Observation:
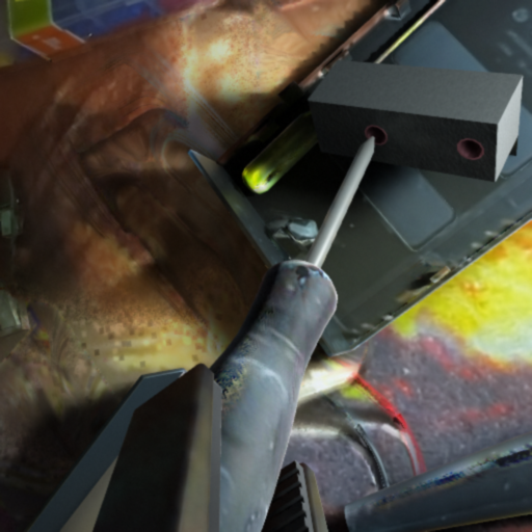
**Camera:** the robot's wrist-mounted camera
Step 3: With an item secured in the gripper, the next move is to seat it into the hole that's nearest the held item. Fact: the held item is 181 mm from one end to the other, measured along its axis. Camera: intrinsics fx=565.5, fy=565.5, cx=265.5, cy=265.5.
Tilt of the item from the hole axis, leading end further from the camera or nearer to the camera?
Further

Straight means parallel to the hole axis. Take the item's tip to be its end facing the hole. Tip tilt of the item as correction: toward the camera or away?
As correction, the tip should be tilted 12° toward the camera.

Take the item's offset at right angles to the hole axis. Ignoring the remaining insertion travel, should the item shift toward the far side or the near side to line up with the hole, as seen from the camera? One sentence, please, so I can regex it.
It should shift toward the far side.

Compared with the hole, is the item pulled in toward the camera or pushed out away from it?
Pulled in

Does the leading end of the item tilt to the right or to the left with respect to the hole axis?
Left

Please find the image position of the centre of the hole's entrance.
(376, 135)

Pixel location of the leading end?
(372, 137)

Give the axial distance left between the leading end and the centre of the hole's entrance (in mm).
3.7 mm

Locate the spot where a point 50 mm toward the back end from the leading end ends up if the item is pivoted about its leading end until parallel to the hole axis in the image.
(311, 231)

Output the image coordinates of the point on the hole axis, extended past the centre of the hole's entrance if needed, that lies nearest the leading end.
(372, 141)

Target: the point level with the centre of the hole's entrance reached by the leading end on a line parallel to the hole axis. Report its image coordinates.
(376, 131)
